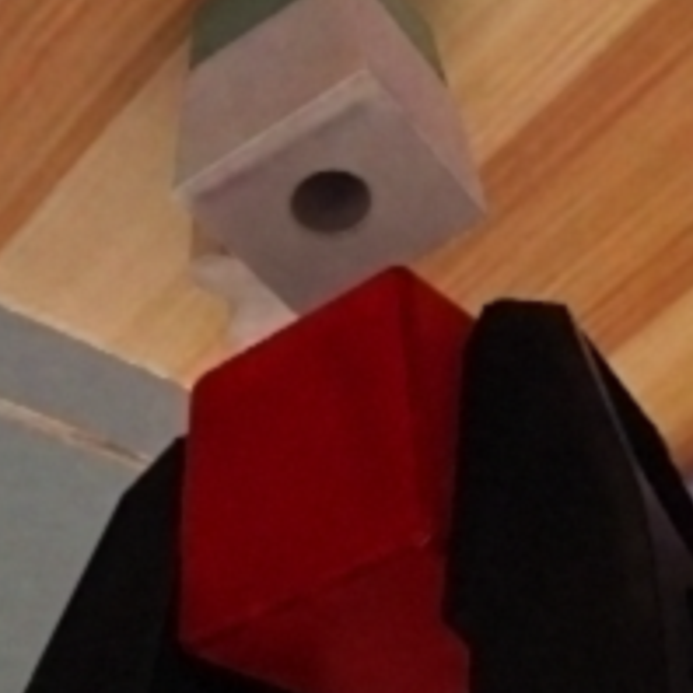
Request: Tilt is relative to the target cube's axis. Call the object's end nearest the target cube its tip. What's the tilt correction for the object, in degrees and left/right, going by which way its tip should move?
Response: 2.8° left
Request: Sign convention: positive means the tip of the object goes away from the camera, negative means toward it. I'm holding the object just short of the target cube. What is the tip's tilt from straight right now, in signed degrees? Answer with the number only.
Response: -8.8
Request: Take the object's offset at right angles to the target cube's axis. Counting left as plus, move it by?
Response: 3.3 mm
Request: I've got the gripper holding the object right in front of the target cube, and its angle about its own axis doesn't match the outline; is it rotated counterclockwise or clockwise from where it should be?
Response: It's rotated 5.9° counterclockwise from where it should be.
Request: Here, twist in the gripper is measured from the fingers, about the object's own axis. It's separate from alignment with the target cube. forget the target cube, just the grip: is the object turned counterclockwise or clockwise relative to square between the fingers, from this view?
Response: counterclockwise
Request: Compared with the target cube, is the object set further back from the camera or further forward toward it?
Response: Further back
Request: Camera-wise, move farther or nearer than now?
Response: Nearer
